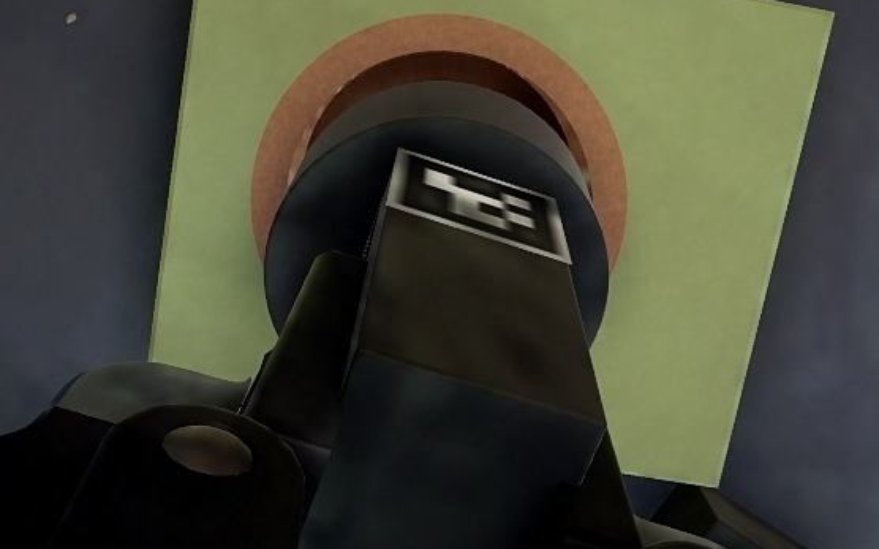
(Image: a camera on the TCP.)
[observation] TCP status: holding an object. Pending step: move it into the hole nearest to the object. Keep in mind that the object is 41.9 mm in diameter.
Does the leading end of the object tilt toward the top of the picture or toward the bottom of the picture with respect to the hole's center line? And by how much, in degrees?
Up, 10°
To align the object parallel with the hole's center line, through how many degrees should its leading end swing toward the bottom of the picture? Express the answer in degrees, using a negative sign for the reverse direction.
10
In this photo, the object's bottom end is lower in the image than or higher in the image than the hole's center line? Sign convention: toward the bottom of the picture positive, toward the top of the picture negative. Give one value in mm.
2.0
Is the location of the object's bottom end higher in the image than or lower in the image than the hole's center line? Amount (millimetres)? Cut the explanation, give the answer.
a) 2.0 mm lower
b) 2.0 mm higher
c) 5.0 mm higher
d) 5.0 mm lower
a
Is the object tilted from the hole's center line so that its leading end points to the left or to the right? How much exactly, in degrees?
Right, 2°
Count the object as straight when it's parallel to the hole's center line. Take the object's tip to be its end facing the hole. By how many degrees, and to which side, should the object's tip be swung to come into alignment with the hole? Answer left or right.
2 degrees, left
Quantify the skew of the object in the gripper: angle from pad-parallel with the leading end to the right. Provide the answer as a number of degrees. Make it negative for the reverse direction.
-1
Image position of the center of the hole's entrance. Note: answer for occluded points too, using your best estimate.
(440, 206)
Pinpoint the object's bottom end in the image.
(439, 229)
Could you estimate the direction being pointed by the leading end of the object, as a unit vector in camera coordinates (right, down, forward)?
[0.00, -0.37, 0.93]
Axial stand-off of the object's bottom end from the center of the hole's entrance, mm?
Can't tell exactly when looking along the axis: roughly 0 to 10 mm. A look from the side would settle it.
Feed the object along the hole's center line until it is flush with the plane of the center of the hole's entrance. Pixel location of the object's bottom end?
(439, 220)
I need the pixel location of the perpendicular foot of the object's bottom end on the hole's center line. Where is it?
(440, 215)
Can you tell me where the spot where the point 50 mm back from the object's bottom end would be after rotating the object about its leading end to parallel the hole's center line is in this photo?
(447, 337)
